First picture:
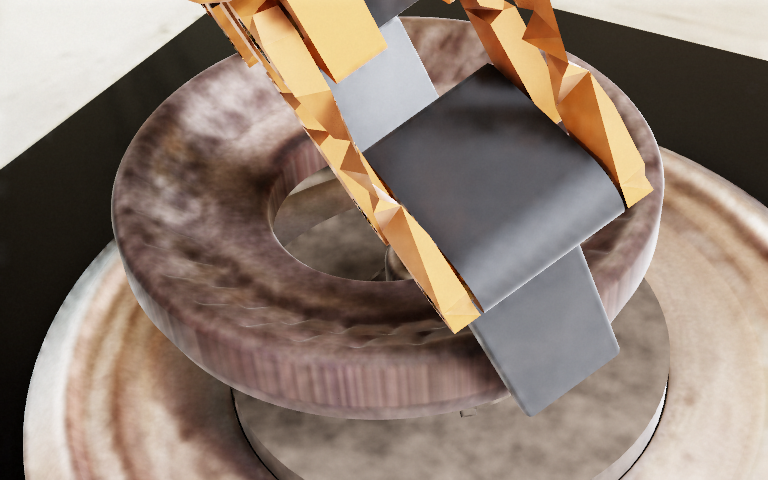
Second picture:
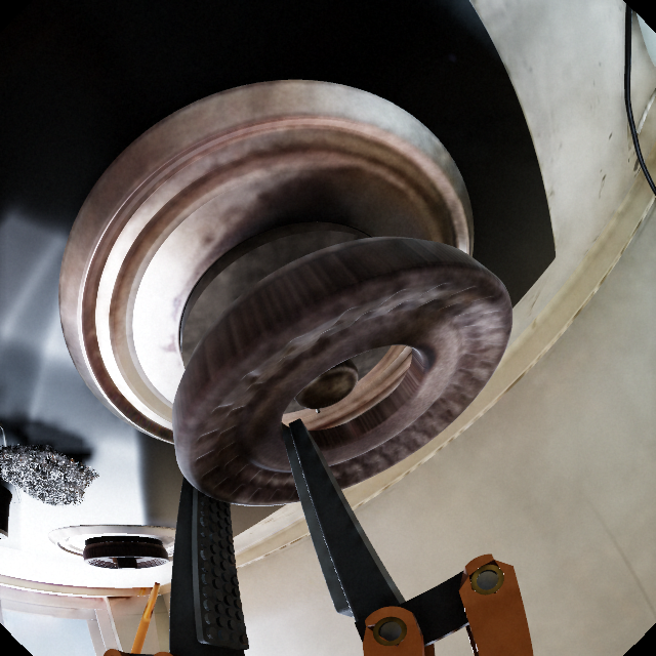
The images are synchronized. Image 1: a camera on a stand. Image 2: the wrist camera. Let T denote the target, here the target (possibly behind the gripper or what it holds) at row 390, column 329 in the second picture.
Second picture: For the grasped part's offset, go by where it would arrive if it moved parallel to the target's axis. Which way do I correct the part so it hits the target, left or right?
left

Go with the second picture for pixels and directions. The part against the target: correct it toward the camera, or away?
away
